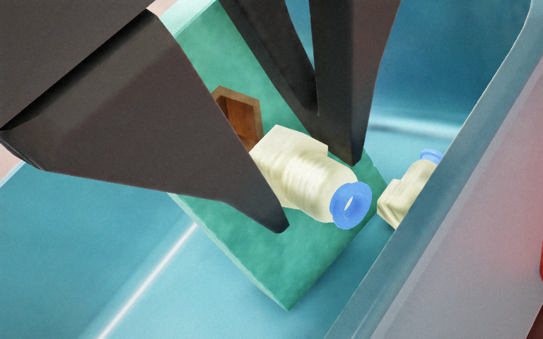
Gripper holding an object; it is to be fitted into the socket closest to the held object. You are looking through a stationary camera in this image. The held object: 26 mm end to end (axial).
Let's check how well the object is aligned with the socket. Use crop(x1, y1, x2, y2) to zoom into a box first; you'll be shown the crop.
crop(100, 0, 360, 260)
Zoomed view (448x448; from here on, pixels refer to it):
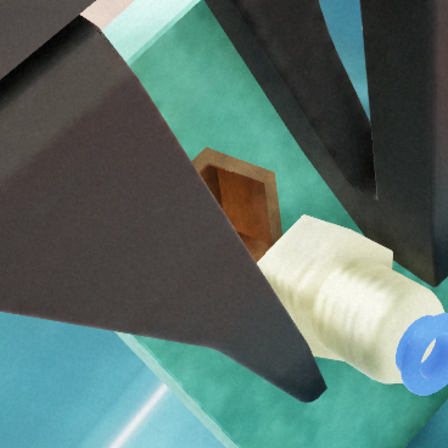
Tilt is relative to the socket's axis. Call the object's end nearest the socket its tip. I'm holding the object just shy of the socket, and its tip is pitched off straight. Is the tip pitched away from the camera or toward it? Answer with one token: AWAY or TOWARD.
TOWARD
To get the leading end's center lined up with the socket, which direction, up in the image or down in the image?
up
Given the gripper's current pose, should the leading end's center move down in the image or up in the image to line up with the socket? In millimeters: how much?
up, 1.3 mm
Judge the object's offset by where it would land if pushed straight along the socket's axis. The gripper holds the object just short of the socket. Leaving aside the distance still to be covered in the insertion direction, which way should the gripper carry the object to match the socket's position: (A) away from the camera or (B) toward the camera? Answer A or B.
B
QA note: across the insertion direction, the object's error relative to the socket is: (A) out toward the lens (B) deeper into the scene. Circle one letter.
B
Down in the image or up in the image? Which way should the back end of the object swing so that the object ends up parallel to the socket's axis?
up
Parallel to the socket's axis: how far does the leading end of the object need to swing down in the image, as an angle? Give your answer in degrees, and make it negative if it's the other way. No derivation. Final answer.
5
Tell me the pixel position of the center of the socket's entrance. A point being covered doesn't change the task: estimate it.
[218, 228]
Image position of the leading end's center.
[301, 275]
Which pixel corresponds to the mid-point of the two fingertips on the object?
[351, 314]
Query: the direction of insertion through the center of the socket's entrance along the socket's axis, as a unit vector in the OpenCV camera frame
[-0.53, -0.25, 0.81]
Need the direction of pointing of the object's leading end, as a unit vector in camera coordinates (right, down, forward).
[-0.63, -0.39, 0.67]
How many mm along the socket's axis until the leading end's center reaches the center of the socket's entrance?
19.6 mm
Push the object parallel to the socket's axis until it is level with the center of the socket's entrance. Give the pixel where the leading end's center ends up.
[232, 244]
